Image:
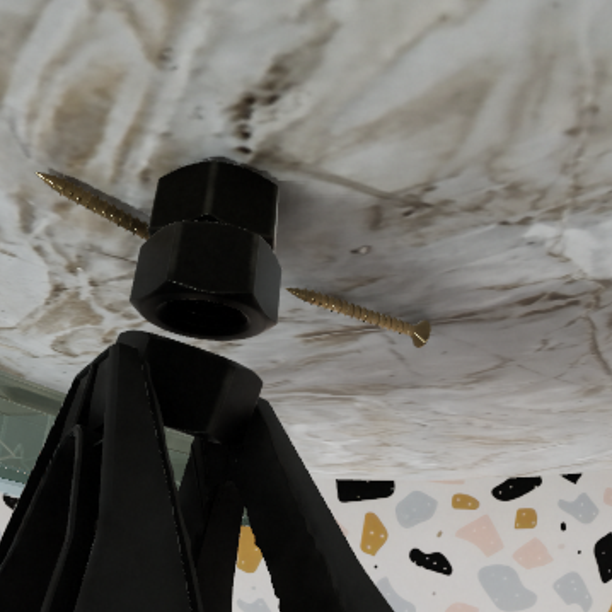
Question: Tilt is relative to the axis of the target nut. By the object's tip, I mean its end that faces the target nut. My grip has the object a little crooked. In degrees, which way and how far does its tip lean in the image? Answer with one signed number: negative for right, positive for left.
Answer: -11°
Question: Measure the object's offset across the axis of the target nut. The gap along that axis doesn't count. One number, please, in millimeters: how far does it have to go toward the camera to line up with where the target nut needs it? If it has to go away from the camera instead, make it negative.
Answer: +1.5 mm
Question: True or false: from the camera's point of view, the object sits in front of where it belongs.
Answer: False
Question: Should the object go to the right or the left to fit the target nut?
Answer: It should go to the right.
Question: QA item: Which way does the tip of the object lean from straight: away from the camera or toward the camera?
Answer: The tip leans 12° toward the camera.
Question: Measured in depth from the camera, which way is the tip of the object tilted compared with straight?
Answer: Toward the camera
